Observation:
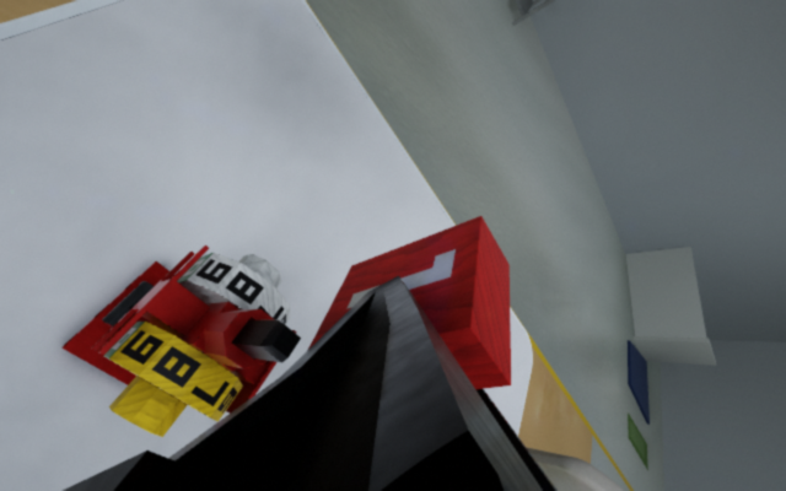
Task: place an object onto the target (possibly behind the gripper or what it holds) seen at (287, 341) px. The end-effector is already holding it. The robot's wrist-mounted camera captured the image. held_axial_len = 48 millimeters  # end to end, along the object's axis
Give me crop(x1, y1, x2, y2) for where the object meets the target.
crop(230, 211, 510, 491)
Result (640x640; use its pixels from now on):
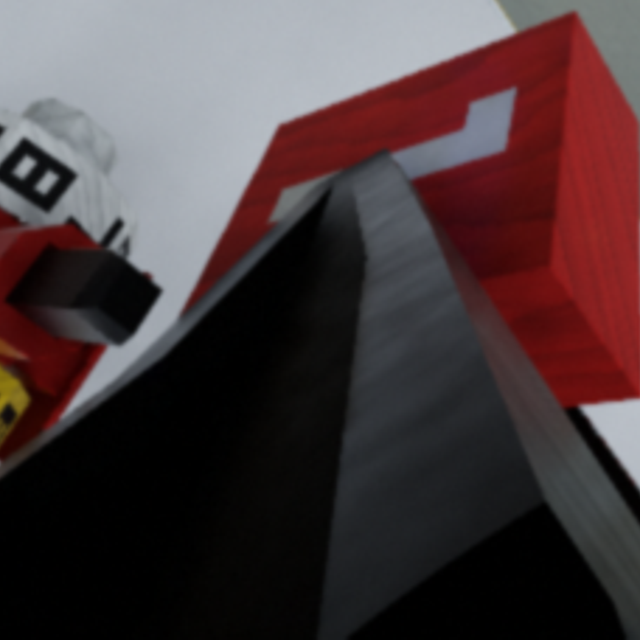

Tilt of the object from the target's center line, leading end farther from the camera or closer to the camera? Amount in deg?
closer, 9.0°

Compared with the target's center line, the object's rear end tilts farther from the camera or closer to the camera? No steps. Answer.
farther

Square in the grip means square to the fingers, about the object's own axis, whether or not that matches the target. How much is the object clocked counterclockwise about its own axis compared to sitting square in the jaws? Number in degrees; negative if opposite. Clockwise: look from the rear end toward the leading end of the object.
1.4

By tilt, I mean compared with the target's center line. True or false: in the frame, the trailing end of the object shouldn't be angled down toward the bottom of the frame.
False

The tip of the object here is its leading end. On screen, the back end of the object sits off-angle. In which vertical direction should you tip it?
Down

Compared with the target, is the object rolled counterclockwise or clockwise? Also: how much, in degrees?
counterclockwise, 0.7°

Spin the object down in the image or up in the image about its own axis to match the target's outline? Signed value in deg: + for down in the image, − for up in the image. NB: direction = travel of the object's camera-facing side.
-0.7
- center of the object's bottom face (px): [270, 267]
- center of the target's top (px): [131, 298]
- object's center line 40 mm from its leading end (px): [537, 196]
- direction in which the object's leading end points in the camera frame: [-0.80, 0.32, 0.50]
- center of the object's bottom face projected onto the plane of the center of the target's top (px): [130, 265]
